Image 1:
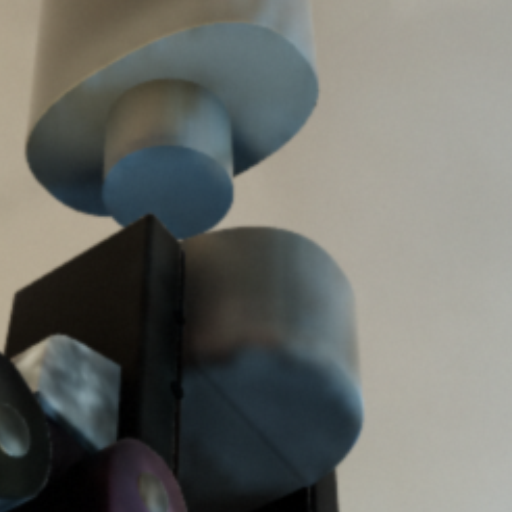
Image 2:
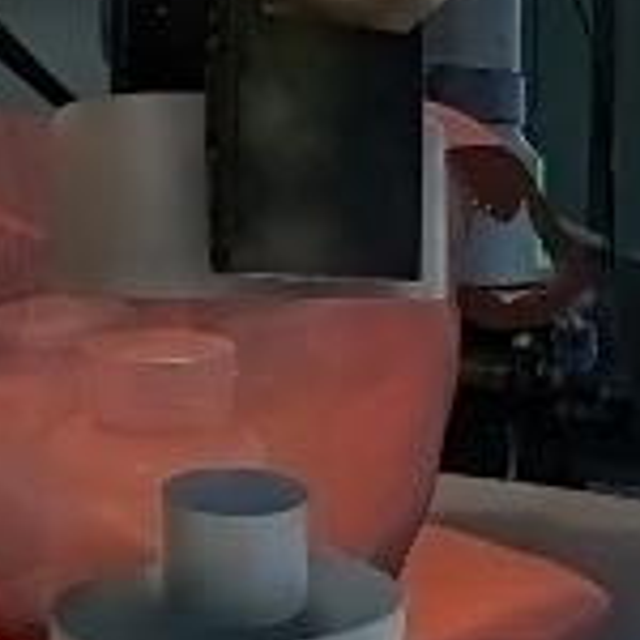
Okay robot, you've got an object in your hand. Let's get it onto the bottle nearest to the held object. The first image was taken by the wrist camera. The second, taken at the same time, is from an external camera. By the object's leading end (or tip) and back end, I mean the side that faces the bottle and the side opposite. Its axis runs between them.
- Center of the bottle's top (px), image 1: (168, 194)
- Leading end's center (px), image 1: (183, 339)
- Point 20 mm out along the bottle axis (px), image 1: (167, 304)
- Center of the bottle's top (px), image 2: (235, 490)
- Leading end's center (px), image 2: (253, 295)
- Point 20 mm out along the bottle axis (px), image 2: (239, 326)
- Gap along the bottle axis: 24.0 mm
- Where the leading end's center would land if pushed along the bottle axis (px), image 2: (247, 497)
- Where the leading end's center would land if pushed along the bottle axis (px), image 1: (182, 205)
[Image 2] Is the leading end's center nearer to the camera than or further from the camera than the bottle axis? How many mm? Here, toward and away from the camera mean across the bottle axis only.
Nearer, 2.5 mm
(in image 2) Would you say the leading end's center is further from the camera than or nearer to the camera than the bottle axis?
Nearer
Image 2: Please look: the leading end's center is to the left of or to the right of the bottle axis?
Right
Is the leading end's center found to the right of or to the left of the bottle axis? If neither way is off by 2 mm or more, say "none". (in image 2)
none
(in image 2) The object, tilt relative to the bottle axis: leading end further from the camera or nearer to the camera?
Nearer
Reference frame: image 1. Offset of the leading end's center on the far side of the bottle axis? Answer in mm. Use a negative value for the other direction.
2.1
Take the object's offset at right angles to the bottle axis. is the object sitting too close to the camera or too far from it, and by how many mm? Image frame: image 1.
too far from the camera, 2.1 mm
